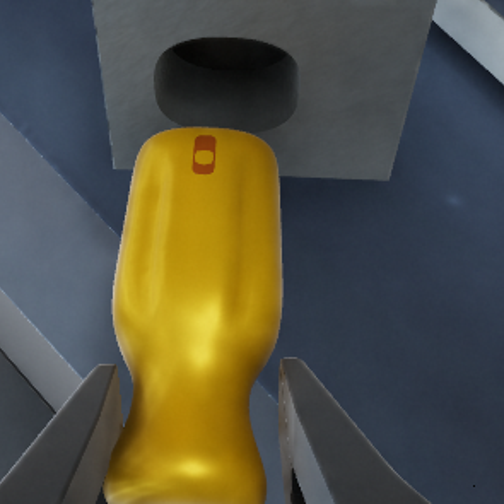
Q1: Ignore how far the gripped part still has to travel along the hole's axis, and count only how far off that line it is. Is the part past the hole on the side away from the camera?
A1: Yes
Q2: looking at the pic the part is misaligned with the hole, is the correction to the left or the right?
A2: to the right
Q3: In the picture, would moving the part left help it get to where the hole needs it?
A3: No
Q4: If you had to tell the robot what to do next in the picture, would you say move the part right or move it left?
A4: I'd say move it right.
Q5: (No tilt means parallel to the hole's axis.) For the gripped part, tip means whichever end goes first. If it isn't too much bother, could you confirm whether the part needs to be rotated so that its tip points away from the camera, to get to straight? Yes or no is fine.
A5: Yes
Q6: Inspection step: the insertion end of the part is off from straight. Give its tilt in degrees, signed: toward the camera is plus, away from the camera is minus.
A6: 3°
